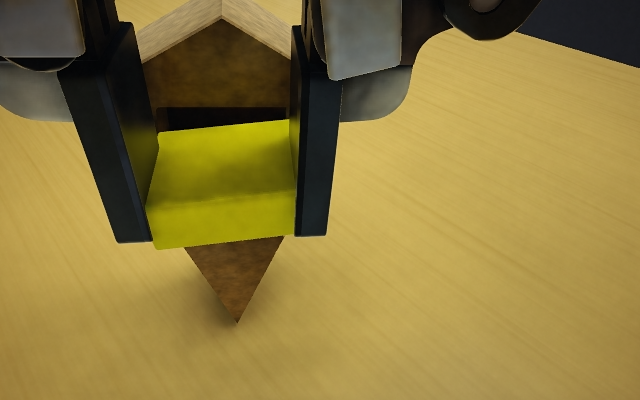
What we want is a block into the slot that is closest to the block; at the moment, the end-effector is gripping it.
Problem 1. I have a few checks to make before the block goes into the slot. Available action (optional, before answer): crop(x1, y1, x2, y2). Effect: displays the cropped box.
crop(70, 60, 340, 330)
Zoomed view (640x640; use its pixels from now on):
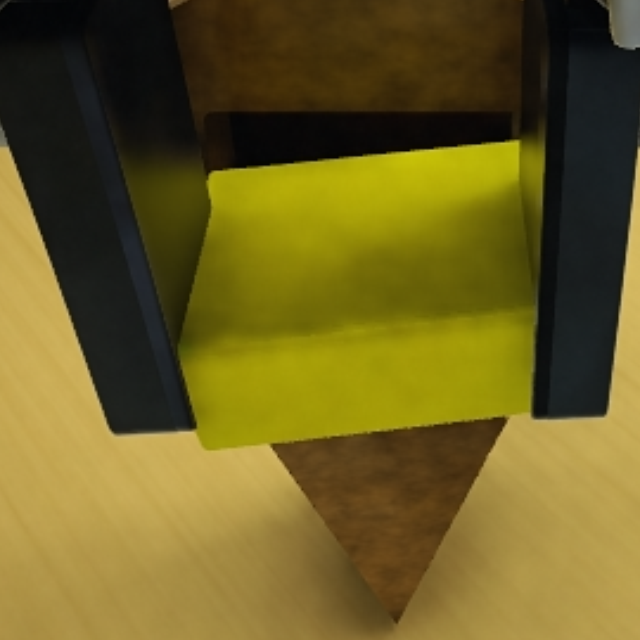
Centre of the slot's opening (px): (373, 171)
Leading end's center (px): (379, 203)
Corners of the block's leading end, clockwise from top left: (206, 168), (527, 136), (537, 235), (239, 267)
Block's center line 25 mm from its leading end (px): (372, 367)
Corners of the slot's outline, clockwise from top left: (202, 112), (530, 112), (525, 224), (220, 229)
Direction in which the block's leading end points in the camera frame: [-0.13, -0.66, 0.74]
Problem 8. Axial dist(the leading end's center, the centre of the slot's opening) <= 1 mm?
No
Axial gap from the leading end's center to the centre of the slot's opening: 5 mm
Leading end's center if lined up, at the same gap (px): (373, 196)
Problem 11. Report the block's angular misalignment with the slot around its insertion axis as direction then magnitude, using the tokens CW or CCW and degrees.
CCW 7
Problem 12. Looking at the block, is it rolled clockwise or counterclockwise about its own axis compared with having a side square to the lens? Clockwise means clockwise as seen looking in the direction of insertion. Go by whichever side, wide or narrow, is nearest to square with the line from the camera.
Counterclockwise
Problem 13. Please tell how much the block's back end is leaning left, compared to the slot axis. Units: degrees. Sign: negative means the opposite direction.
2
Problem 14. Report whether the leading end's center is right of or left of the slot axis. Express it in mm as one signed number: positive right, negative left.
1
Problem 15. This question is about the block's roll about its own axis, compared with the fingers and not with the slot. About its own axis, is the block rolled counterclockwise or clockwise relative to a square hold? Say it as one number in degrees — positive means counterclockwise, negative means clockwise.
6
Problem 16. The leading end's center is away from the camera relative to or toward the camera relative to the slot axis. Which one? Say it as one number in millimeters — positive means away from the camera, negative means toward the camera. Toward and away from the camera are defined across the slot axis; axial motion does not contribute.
1
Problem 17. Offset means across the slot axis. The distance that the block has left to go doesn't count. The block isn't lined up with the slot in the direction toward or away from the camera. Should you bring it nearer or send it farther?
Nearer
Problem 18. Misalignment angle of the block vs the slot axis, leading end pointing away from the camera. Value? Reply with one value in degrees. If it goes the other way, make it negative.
-4
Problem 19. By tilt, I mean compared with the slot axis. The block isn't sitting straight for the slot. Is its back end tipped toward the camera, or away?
Away
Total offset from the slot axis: 1 mm
